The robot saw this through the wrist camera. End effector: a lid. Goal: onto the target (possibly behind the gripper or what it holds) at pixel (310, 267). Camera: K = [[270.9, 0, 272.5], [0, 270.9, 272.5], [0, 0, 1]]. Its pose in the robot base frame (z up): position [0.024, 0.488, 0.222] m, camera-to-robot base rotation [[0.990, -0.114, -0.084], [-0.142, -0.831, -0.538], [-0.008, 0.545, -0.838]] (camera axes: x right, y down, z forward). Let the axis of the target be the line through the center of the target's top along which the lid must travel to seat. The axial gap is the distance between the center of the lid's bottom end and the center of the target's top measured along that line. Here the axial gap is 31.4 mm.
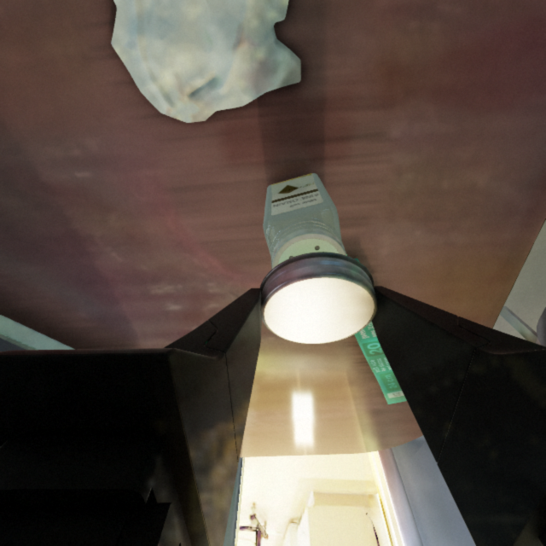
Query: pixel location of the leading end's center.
x=315, y=293
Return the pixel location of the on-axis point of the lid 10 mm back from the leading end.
x=317, y=314
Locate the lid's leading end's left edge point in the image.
x=261, y=301
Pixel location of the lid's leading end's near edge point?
x=306, y=252
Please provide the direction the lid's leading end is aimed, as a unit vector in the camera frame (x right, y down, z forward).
[0.02, -0.71, 0.70]
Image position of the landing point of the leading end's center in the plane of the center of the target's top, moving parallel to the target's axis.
x=307, y=255
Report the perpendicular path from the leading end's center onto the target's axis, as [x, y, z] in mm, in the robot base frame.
[0.8, -7.6, 0.0]
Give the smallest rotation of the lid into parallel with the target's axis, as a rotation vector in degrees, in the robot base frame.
[-12, 2, 0]
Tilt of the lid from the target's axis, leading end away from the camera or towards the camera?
towards
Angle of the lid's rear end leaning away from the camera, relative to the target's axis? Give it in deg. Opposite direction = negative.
11.7
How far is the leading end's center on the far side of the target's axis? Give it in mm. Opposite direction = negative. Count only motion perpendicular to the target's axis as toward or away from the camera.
-7.6
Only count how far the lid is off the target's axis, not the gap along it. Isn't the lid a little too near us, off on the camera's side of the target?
Yes
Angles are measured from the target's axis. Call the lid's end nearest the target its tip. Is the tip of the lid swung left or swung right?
It's swung right.
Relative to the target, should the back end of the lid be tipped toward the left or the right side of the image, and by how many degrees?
Toward the right side, 3.3 degrees
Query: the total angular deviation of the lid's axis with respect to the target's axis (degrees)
12.2°
